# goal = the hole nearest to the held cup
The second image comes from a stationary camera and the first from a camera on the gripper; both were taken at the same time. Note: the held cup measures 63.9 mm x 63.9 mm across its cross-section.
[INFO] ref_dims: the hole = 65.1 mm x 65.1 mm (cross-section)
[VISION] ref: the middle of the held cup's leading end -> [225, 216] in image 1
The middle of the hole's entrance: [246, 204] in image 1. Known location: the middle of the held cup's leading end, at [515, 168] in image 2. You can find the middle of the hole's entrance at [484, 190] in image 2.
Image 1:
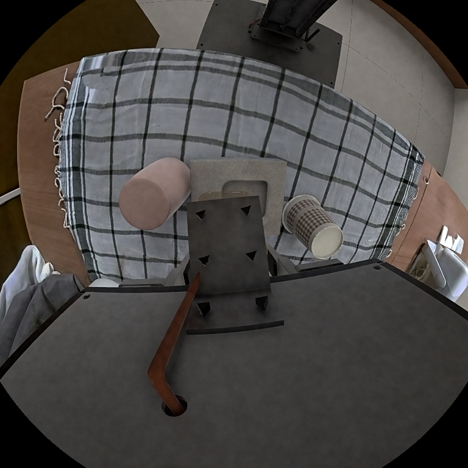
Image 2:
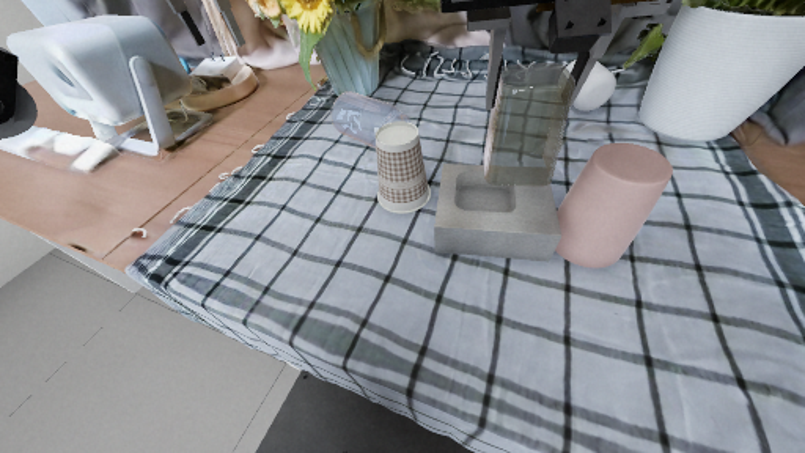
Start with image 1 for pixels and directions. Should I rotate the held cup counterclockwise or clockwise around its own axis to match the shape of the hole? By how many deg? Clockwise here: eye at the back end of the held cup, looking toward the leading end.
Clockwise, 1°
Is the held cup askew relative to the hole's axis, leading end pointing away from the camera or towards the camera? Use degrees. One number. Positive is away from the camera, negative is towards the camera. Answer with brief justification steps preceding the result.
Leading end at [225, 216]
10 mm back along its center line: [226, 220]
If it were straight, that would be at [225, 219]
The difference has a component of 0.8 px away from the camera
At about 0.81 px/mm, that's 0.8 / 0.81 = 1.0 mm
Its back end leans asin(1.0 / 10) = 6° that way, so its leading end points towards the camera
=> -6
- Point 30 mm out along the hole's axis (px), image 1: [249, 212]
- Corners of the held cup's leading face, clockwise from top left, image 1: [196, 192], [253, 190], [251, 237], [201, 239]
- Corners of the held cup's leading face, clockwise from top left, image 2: [482, 152], [542, 152], [554, 187], [485, 185]
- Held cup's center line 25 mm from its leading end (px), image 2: [519, 146]
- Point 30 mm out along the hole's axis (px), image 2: [488, 169]
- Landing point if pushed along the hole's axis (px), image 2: [510, 188]
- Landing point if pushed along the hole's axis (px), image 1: [225, 208]
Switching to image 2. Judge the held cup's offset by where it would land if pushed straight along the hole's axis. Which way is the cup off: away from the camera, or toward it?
away
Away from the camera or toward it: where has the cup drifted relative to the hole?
Away from it
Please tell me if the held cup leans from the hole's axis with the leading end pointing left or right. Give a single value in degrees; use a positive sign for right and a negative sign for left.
+2
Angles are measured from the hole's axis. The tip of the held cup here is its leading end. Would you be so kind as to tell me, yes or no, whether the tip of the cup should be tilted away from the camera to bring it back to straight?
Yes
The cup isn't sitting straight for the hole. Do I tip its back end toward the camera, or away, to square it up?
Toward
